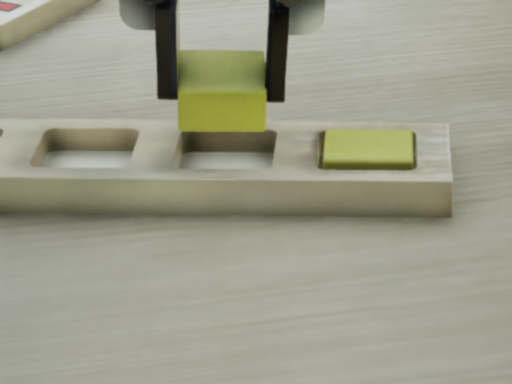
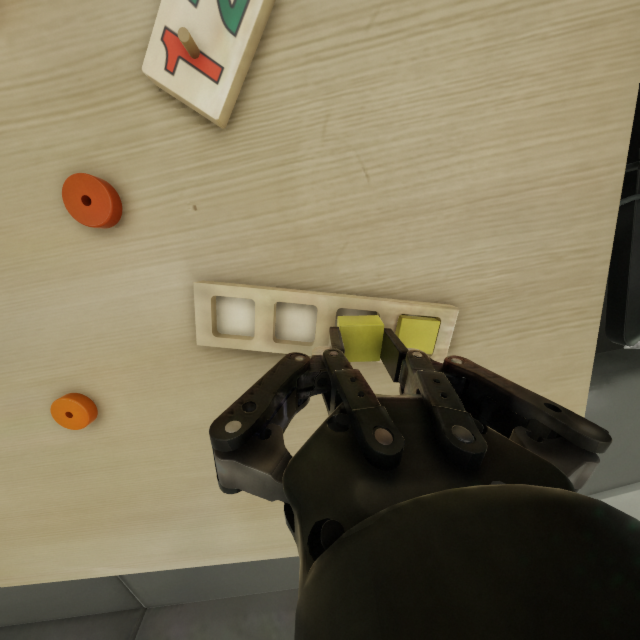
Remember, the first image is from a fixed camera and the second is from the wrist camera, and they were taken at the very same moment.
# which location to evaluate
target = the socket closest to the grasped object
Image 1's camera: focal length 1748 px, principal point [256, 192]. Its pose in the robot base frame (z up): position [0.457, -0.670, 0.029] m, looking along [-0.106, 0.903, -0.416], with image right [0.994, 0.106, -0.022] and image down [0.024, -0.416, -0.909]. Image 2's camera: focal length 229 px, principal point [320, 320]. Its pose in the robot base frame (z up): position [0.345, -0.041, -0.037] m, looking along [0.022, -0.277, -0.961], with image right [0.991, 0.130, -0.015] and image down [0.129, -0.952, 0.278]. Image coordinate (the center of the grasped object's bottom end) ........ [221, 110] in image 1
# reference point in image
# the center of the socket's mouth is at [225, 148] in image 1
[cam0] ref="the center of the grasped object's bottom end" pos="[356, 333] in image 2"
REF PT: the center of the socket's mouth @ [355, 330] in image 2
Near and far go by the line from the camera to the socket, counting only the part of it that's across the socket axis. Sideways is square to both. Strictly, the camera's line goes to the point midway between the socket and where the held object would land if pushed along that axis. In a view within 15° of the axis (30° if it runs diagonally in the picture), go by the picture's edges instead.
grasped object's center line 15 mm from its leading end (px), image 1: [221, 74]
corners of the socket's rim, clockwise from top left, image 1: [181, 128], [277, 129], [271, 169], [170, 168]
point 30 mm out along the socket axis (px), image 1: [222, 70]
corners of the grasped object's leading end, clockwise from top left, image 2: [337, 315], [378, 314], [374, 349], [336, 350]
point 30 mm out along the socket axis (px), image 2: [361, 344]
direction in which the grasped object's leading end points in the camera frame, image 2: [-0.03, -0.42, 0.91]
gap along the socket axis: 14 mm
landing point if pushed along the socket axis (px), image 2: [354, 327]
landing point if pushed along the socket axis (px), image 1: [222, 145]
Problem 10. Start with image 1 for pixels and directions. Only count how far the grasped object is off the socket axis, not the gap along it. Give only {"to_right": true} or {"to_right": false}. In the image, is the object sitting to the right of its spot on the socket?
{"to_right": false}
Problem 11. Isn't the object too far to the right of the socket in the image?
No
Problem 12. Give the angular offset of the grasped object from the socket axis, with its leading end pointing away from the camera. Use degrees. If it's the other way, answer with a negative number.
+9
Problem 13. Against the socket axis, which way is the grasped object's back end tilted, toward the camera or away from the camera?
toward
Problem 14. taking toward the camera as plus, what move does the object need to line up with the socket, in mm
+2 mm
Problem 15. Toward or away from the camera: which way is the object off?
Away from the camera
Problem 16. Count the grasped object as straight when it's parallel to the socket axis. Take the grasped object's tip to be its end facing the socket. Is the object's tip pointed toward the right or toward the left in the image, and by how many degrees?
Toward the left, 3°
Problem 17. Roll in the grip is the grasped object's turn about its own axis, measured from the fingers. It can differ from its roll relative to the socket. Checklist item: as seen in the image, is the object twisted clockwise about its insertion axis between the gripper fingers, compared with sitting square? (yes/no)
No
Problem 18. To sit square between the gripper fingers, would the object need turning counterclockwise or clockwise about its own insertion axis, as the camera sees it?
Clockwise
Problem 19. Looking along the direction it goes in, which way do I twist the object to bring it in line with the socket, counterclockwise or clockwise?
Twist it 6° clockwise.
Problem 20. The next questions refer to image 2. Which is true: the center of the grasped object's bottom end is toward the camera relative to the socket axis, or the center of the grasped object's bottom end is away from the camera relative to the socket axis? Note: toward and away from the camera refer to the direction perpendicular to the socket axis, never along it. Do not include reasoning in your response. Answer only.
toward
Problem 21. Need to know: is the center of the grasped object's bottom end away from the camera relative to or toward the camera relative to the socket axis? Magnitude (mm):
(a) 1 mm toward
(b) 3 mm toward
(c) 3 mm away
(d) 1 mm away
b
